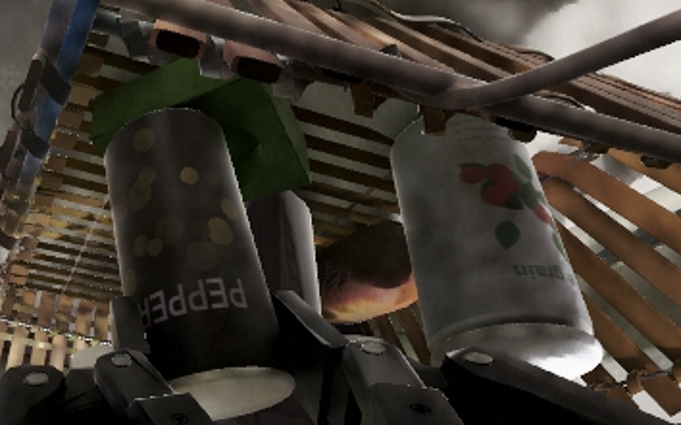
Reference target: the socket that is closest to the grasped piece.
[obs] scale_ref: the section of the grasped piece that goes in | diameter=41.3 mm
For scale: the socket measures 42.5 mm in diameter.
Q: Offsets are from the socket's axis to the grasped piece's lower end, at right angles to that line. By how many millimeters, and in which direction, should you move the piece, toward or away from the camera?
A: 17.2 mm away from the camera

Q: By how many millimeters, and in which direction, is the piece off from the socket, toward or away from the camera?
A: 17.2 mm toward the camera

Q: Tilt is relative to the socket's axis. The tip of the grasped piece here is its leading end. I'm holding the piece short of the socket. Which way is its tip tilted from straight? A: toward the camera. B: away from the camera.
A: A

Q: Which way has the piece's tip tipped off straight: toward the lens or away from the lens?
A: Toward the lens, by 3°.

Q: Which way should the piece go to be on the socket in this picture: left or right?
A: right

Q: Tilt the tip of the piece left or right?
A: Right

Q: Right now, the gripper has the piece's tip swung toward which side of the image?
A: Left

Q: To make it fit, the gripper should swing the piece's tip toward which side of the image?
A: Right
